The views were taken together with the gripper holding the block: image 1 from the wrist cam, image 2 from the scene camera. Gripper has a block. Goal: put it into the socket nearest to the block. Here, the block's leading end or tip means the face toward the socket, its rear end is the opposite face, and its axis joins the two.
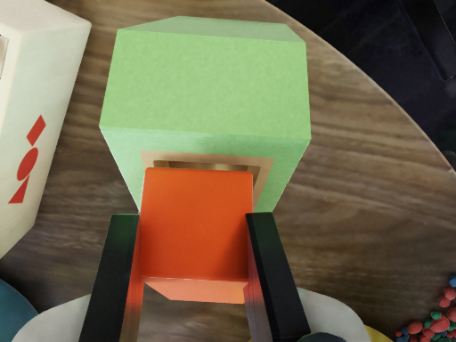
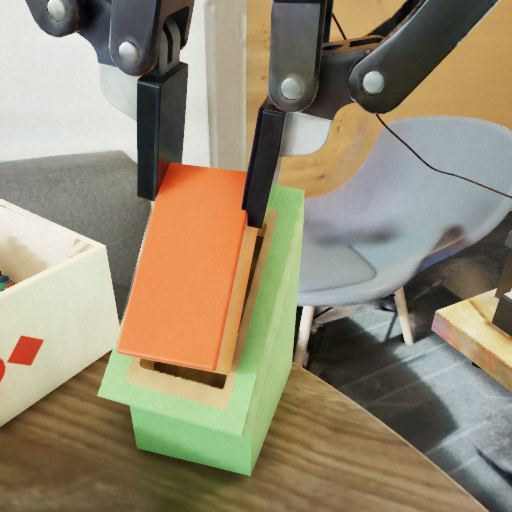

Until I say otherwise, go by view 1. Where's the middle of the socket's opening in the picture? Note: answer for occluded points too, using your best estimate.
(206, 199)
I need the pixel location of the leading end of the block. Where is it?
(205, 203)
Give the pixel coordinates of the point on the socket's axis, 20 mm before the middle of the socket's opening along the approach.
(202, 256)
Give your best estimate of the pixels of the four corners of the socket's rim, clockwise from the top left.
(152, 159), (261, 166), (241, 225), (169, 221)
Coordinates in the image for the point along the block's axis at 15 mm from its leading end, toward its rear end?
(202, 247)
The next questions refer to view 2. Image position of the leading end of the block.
(206, 281)
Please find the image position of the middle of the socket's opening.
(205, 292)
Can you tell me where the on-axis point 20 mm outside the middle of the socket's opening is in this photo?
(192, 278)
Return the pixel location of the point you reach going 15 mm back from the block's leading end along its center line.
(196, 269)
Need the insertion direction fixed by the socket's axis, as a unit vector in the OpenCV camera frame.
[0.09, 0.29, 0.95]
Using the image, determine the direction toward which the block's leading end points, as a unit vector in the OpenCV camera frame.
[0.11, 0.29, 0.95]
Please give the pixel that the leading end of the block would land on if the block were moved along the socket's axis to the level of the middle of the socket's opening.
(207, 283)
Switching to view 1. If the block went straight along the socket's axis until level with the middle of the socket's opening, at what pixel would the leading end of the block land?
(206, 195)
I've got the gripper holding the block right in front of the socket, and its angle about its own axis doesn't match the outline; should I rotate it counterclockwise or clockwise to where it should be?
Rotate it 4° clockwise.
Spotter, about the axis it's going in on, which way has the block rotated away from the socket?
Counterclockwise
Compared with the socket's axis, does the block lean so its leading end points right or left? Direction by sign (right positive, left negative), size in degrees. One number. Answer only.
1
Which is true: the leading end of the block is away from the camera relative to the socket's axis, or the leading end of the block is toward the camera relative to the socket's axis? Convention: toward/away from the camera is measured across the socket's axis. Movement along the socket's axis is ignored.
toward
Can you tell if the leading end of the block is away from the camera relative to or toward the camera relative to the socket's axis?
toward
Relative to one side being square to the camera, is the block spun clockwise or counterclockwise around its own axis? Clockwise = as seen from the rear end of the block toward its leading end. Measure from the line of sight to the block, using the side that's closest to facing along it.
counterclockwise
